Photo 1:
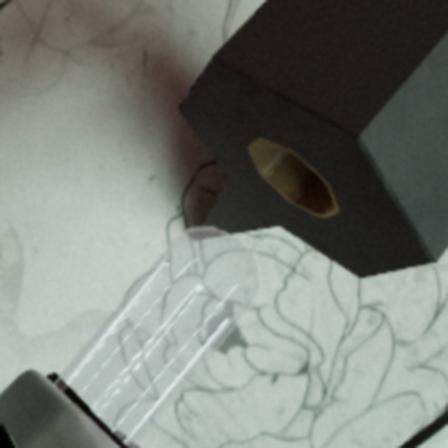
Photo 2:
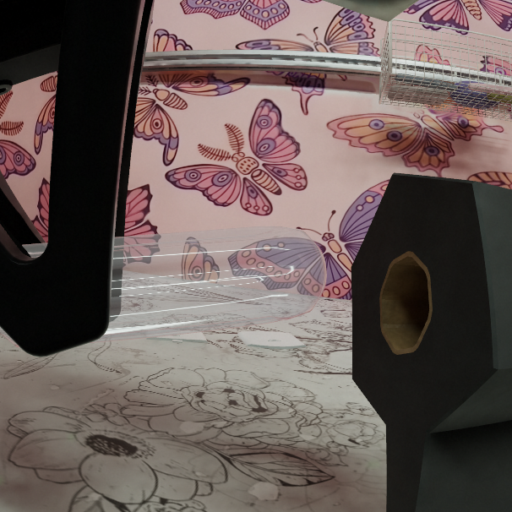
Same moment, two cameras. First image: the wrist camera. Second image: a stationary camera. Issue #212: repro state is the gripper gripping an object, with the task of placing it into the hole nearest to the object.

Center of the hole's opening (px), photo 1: [292, 178]
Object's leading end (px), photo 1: [238, 241]
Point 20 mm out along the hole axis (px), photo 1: [227, 253]
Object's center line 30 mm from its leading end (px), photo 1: [129, 370]
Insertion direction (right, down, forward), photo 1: [0.67, -0.69, 0.28]
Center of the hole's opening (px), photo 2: [403, 303]
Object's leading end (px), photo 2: [319, 268]
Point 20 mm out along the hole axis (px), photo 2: [314, 298]
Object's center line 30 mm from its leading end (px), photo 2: [167, 285]
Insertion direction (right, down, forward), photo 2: [0.99, 0.10, 0.14]
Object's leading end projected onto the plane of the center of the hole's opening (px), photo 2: [399, 275]
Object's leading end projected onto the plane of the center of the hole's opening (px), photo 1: [300, 169]
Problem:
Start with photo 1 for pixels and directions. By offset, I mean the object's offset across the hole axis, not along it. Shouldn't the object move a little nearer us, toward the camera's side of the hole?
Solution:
No
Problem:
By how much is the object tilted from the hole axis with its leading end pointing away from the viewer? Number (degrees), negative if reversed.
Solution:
-11.9
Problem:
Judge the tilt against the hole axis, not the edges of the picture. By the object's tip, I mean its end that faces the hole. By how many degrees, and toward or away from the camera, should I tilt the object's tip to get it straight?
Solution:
11.9 degrees, away from the camera.
